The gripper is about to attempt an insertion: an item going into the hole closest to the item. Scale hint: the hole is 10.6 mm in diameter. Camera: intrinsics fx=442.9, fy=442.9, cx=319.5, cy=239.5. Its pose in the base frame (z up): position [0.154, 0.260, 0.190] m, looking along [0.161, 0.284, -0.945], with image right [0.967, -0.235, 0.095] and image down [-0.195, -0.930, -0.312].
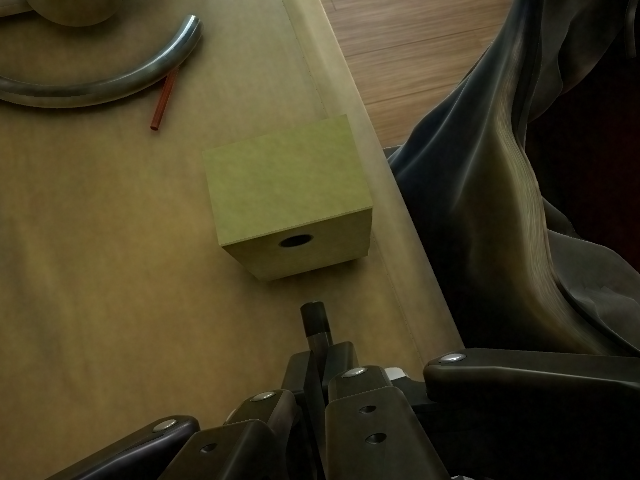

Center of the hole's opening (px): [296, 241]
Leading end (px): [311, 303]
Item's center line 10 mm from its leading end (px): [318, 334]
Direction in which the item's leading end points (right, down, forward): [-0.24, -0.92, 0.32]
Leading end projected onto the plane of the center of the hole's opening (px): [296, 241]
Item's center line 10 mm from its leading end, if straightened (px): [318, 334]
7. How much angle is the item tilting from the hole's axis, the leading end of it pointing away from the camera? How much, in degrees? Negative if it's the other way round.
2
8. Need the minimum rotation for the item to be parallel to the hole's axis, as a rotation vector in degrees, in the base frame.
[2, 0, 0]
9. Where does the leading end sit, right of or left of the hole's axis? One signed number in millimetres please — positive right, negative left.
0
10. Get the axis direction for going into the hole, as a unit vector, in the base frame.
[0.00, 1.00, 0.00]
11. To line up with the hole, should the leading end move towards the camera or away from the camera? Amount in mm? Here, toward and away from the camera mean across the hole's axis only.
0 mm
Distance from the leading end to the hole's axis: 0 mm
